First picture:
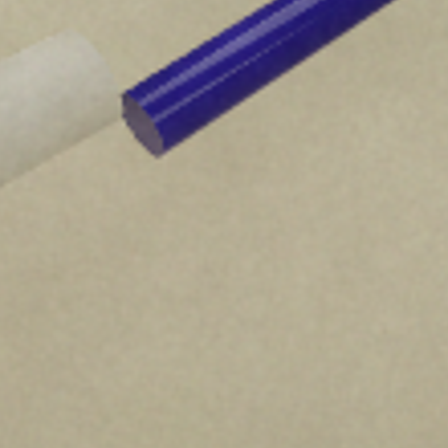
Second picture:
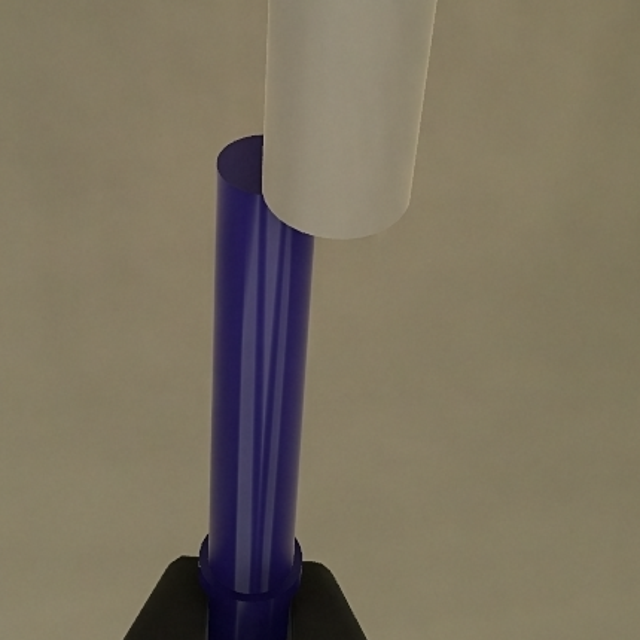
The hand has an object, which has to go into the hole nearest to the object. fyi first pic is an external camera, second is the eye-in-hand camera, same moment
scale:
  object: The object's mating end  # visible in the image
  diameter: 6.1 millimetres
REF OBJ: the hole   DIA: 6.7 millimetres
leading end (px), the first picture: [140, 125]
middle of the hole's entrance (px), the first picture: [90, 76]
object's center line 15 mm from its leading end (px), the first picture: [284, 33]
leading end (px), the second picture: [268, 164]
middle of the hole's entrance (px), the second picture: [336, 188]
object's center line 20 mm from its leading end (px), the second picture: [257, 403]
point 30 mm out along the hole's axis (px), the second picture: [308, 511]
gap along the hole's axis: 1.6 mm
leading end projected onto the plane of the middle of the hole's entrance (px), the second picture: [268, 143]
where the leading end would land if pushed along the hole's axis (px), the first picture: [123, 135]
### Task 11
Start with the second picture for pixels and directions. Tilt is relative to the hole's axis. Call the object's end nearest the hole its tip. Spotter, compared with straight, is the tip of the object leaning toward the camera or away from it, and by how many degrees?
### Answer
Away from the camera, 4°
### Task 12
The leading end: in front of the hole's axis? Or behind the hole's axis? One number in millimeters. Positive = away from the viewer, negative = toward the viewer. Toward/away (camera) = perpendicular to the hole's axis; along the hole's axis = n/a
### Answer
3.6
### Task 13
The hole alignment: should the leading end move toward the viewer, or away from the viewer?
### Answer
toward
